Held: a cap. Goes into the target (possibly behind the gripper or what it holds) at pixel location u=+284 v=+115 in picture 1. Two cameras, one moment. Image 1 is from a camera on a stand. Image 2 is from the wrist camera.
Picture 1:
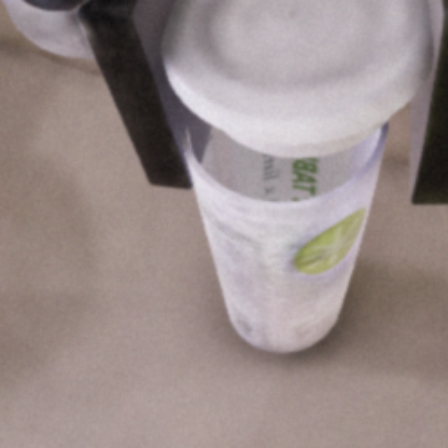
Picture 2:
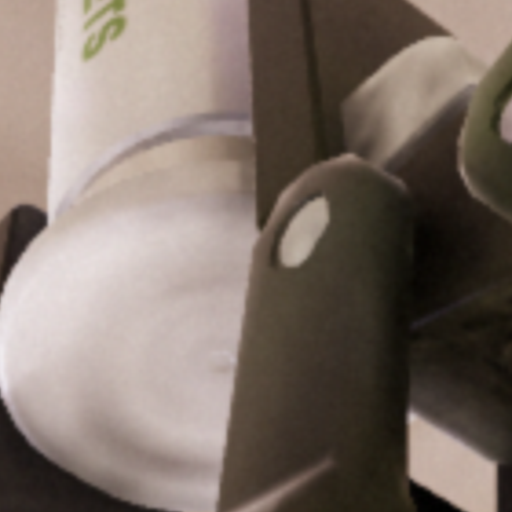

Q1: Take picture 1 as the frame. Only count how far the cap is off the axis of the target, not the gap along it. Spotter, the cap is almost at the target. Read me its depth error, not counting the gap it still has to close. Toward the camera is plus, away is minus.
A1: -2.1 mm
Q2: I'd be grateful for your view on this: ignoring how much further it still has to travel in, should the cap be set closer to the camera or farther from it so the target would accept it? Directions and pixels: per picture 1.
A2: closer
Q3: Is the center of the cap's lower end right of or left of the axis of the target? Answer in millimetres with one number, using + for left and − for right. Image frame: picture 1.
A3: -2.8
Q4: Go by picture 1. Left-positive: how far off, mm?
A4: -2.8 mm
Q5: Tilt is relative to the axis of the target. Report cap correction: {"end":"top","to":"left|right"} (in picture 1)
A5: {"end":"top","to":"right"}
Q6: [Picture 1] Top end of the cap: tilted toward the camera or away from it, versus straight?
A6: Away
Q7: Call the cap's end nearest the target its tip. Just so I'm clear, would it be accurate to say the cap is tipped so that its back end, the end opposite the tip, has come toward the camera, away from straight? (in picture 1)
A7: No
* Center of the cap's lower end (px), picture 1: (303, 73)
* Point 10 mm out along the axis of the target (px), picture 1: (282, 68)
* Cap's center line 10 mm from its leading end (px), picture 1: (298, 18)
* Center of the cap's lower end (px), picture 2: (219, 266)
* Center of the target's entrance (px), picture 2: (216, 249)
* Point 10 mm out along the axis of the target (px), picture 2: (225, 328)
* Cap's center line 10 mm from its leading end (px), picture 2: (220, 354)
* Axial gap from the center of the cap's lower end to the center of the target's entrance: 6.4 mm
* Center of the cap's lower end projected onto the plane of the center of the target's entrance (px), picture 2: (214, 218)
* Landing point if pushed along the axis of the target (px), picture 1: (303, 102)
